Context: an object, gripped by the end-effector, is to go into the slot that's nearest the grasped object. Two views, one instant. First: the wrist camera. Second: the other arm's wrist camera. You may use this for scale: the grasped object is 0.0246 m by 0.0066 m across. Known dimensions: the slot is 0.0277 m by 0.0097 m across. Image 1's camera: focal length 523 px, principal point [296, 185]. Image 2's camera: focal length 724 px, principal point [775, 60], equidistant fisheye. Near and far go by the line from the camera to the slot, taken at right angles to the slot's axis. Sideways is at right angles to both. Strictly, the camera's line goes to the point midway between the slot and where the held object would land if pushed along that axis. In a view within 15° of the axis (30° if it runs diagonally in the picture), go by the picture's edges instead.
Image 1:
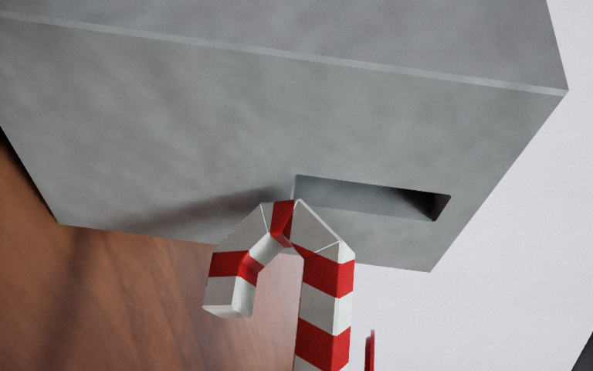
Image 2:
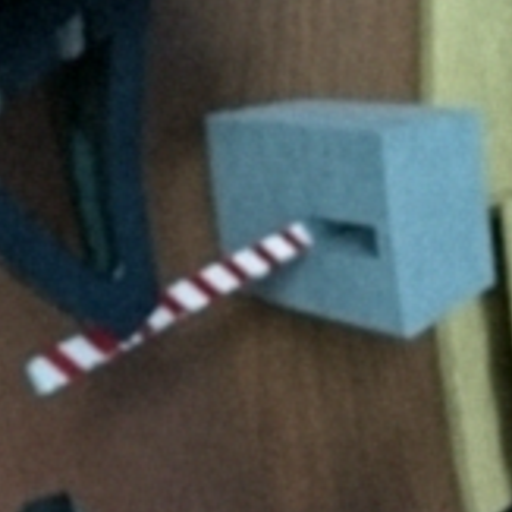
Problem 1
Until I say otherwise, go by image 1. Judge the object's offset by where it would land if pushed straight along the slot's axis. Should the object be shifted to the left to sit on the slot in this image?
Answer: No
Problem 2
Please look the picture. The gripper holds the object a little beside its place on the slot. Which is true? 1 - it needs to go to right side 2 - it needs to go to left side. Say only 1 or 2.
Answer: 1
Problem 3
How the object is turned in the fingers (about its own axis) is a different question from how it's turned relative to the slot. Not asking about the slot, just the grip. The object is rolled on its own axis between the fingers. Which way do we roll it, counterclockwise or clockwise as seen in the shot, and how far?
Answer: Clockwise, 28°
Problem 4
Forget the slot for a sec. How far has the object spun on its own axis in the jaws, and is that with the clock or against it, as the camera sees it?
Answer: 28 degrees against the clock
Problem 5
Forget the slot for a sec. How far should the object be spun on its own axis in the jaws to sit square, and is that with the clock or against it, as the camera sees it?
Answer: 28 degrees with the clock
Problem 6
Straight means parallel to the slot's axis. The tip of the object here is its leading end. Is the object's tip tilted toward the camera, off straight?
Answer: Yes.
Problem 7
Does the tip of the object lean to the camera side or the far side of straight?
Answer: It leans to the camera side, by 6°.
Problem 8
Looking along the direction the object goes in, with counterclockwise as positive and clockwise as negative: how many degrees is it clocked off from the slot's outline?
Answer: 29°
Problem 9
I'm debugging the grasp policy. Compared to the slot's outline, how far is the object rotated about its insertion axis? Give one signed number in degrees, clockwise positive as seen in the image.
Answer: -29°
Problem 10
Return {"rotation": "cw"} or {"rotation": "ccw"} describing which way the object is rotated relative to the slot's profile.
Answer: {"rotation": "ccw"}
